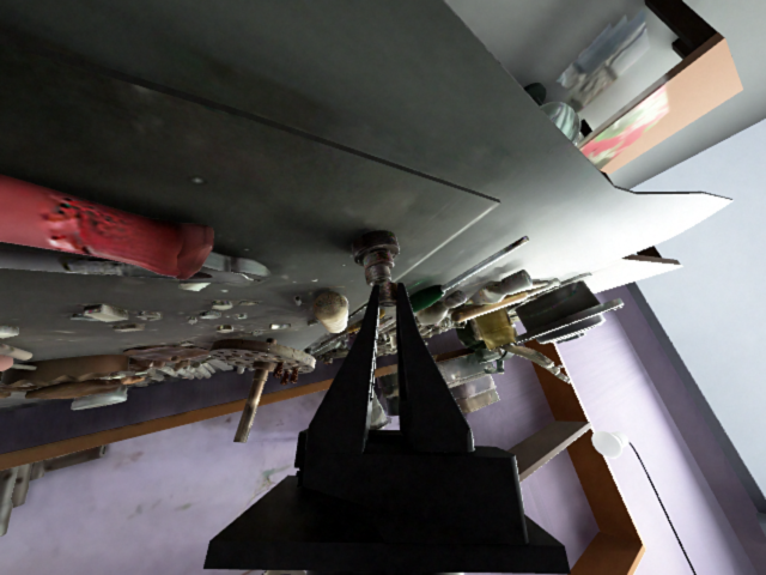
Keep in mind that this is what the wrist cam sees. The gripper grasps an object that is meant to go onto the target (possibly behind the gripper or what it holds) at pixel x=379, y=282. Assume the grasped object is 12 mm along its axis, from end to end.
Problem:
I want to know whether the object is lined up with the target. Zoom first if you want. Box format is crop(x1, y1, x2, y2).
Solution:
crop(320, 220, 440, 340)
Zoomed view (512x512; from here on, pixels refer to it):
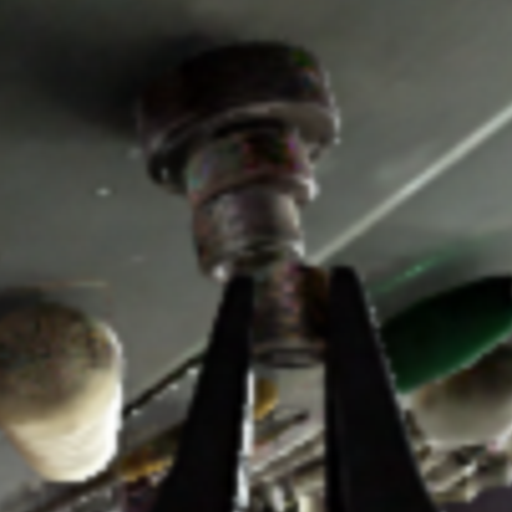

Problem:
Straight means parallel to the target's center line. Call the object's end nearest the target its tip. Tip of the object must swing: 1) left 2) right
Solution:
1

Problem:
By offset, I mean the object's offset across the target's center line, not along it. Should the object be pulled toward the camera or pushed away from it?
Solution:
pushed

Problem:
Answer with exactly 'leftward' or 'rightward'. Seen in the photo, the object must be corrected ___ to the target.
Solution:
leftward

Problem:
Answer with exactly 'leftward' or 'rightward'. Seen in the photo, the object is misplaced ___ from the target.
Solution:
rightward
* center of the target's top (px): (253, 266)
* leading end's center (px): (291, 274)
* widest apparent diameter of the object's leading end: 82 px
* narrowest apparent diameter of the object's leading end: 26 px
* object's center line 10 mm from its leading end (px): (290, 345)
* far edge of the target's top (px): (258, 283)
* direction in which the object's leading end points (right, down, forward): [0.02, -0.95, 0.30]
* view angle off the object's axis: 72°
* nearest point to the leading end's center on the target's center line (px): (261, 301)
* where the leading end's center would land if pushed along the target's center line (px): (283, 237)
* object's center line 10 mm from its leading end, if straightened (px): (308, 343)
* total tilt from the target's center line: 14°
